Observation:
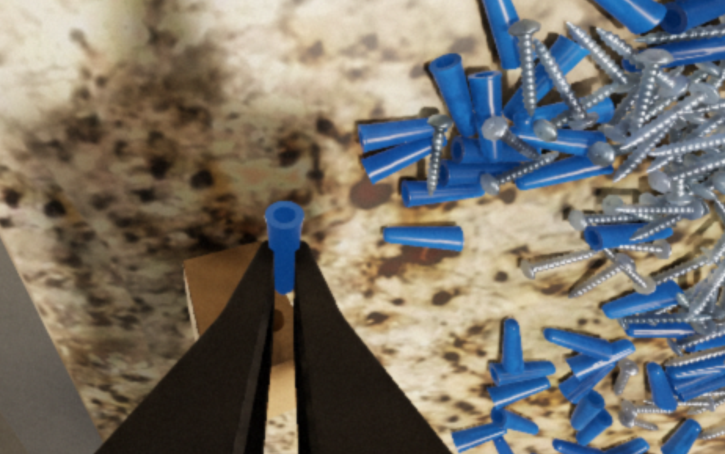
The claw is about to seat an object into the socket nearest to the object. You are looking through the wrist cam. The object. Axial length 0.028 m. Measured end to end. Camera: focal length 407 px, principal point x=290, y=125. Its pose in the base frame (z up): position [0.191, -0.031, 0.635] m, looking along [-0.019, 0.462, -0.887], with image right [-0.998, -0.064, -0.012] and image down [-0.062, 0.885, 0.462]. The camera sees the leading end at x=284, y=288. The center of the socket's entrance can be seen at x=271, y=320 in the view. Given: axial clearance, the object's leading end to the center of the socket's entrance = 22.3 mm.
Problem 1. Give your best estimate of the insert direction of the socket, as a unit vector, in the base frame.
[-0.03, 1.00, 0.00]
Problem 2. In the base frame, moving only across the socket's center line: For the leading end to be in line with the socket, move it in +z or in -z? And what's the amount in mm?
-z, 6.7 mm
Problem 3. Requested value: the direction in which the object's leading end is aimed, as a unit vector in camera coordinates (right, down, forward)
[-0.01, 0.84, 0.54]
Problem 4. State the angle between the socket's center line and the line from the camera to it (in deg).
37 degrees
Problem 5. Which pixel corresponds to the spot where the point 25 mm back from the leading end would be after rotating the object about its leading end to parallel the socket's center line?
x=286, y=217
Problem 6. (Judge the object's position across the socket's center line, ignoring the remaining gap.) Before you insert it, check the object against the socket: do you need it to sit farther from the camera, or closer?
Farther
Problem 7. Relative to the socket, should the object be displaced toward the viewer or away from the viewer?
Away from the viewer
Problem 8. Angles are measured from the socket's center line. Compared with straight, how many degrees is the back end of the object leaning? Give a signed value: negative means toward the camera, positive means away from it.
-5°
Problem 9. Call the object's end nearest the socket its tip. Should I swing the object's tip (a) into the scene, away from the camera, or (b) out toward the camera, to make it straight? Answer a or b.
b
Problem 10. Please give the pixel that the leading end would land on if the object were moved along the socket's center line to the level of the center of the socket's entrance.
x=282, y=340
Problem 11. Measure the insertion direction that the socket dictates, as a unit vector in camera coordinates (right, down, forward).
[-0.03, 0.89, 0.46]
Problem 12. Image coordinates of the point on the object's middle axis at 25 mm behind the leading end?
x=284, y=223
